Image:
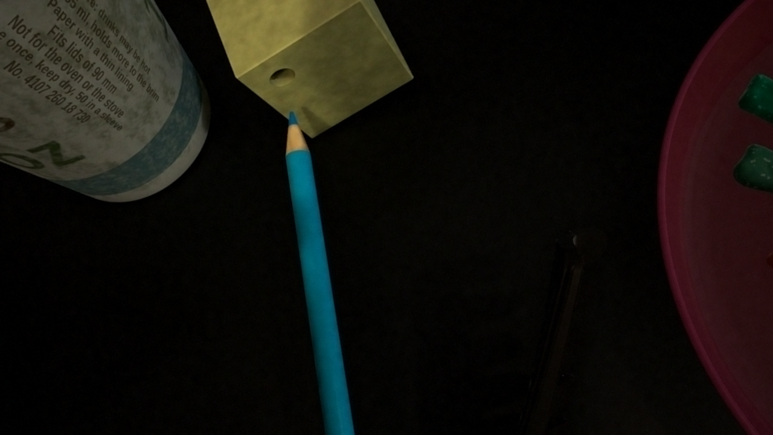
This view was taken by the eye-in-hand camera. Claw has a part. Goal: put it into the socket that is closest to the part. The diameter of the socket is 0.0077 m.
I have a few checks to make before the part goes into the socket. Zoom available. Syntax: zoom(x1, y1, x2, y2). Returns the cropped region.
zoom(190, 40, 360, 210)
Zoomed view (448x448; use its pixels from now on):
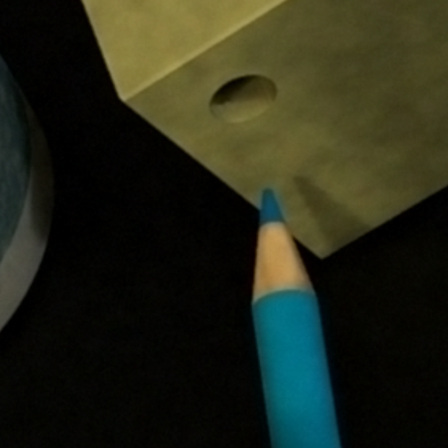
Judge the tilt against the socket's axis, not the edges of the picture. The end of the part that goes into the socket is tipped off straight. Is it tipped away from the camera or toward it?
toward
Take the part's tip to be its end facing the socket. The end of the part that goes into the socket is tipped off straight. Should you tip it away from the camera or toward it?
away
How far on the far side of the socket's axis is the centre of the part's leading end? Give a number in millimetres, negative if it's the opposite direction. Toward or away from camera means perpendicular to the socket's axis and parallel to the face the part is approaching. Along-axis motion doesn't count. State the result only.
7.4
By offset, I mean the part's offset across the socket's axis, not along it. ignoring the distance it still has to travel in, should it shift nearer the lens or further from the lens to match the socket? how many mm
nearer the lens, 7.4 mm
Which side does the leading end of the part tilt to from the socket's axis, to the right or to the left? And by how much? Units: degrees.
right, 12 deg
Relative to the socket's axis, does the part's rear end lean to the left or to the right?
left
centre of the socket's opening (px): [243, 98]
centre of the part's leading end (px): [267, 188]
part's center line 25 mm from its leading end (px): [297, 391]
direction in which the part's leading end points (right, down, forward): [-0.18, -0.92, 0.34]
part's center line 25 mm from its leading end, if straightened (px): [343, 373]
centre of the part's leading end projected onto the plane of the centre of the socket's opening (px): [247, 140]
